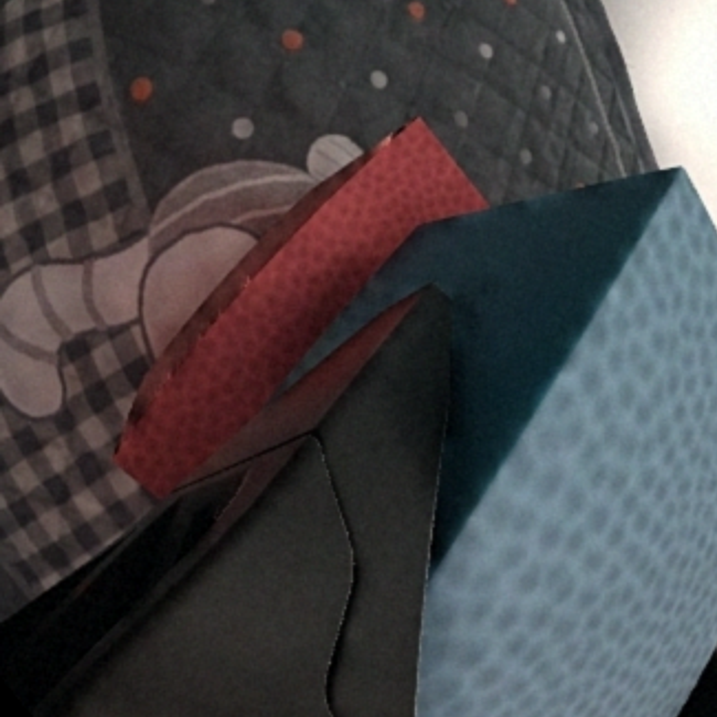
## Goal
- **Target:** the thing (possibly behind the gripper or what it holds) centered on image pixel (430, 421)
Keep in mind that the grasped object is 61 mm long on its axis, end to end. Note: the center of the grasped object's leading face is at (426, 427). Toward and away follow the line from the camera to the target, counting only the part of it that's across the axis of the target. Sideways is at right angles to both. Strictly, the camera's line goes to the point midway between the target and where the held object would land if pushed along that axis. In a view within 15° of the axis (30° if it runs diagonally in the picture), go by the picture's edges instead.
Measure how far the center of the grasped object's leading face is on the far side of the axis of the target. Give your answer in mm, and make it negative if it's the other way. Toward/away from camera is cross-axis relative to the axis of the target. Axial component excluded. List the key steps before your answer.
Leading end at (426, 427), target at (430, 421)
Gap along the axis ≈ 8.9 mm
Pushed straight on, it lands at (407, 419)
Its miss has a component of 22.2 px towards the camera
Scale that way ≈ 3.88 px/mm
Offset = 22.2 / 3.88 = 5.7 mm
Answer: -5.7
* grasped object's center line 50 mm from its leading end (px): (617, 507)
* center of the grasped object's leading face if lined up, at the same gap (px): (450, 430)
